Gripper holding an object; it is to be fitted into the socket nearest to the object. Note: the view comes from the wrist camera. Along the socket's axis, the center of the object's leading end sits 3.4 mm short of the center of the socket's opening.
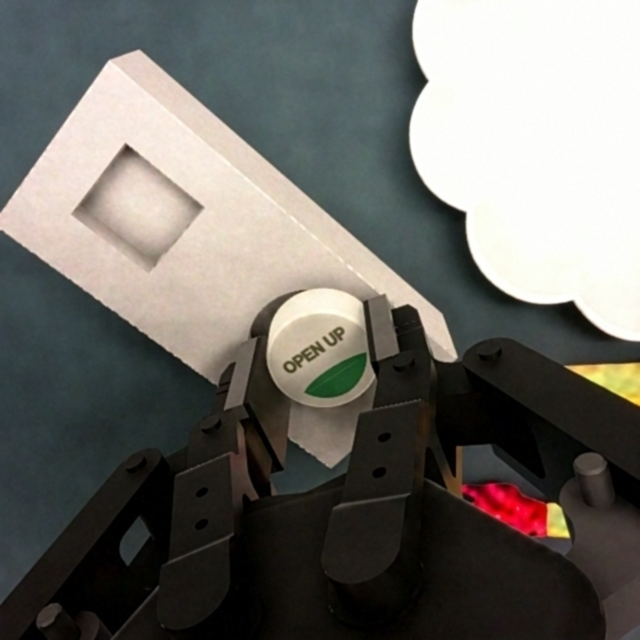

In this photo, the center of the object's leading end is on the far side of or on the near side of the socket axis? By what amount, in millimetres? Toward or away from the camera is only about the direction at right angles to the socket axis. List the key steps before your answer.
Leading end at (323, 337), socket at (309, 346)
Gap along the axis ≈ 3.4 mm
Pushed straight in, it lands at (323, 332)
Its miss has a component of 14.1 px to the near side
Scale that way ≈ 2.96 px/mm
Offset = 14.1 / 2.96 = 4.8 mm
So: near side, 4.8 mm
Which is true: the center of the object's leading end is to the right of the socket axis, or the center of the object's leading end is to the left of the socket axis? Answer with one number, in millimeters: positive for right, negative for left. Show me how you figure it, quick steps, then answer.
Leading end at (323, 337), socket at (309, 346)
Gap along the axis ≈ 3.4 mm
Pushed straight in, it lands at (323, 332)
Its miss has a component of 13.7 px right
Scale that way ≈ 3.36 px/mm
Offset = 13.7 / 3.36 = 4.1 mm
So: 4.1
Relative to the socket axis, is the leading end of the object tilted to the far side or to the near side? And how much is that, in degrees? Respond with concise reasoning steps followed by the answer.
If it were straight, the object would be seen about 28° from end-on
It's seen about 28° from end-on
Its tail end leans 28 - 28 = 0°
So: 0°
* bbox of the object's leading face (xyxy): [269, 287, 377, 384]
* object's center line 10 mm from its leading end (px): (323, 354)
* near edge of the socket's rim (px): (310, 289)
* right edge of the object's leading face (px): (377, 339)
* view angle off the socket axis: 29°
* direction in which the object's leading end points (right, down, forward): [0.02, -0.44, 0.90]
